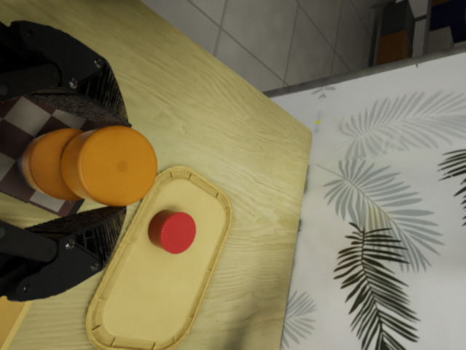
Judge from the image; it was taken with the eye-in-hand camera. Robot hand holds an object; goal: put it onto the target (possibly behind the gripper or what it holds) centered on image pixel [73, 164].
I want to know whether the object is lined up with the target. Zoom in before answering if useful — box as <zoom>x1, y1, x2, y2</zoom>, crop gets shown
<zoom>0, 70, 210, 280</zoom>
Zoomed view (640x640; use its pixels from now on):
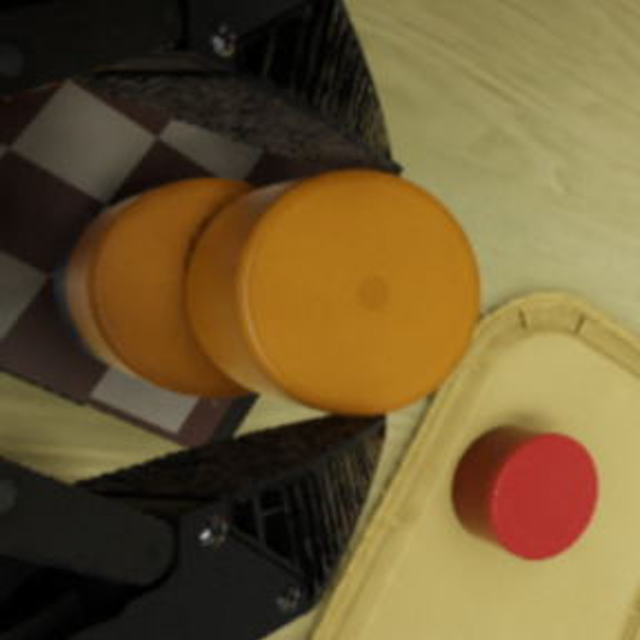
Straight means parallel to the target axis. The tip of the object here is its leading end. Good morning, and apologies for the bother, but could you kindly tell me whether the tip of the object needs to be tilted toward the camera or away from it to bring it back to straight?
Away
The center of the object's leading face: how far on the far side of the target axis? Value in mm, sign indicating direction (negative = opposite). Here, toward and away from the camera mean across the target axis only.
15.6
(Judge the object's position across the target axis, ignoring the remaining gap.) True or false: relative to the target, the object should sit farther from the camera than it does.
False
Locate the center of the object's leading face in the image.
[308, 292]
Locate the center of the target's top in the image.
[225, 288]
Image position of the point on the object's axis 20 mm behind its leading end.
[341, 293]
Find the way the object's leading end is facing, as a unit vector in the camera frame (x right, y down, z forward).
[-0.72, -0.03, 0.69]
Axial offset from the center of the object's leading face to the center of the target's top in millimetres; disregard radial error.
Unclear from nearly end-on: probably 2 to 27 mm. A side view would settle it.
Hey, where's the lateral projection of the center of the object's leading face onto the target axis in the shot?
[239, 289]
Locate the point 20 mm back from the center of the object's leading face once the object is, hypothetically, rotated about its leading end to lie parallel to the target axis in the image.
[339, 293]
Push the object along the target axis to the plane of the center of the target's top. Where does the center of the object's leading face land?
[293, 291]
